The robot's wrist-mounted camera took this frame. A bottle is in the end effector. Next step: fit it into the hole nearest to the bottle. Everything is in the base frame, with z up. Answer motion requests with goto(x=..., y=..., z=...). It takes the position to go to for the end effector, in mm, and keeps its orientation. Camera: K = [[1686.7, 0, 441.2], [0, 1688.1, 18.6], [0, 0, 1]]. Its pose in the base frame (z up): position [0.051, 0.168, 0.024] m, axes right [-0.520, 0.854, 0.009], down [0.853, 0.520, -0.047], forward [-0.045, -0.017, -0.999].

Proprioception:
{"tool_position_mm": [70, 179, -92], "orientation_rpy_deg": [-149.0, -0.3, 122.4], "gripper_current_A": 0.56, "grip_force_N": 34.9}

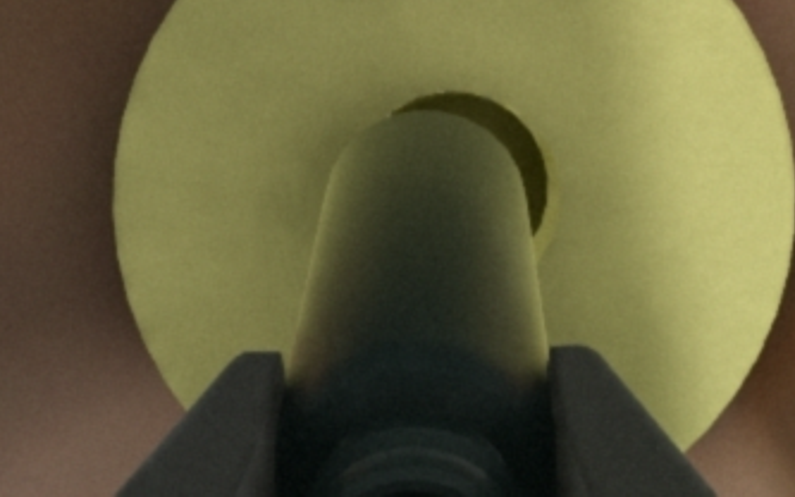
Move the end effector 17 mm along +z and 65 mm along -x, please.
goto(x=5, y=179, z=-75)
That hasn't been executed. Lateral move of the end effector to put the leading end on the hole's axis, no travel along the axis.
goto(x=68, y=181, z=-92)
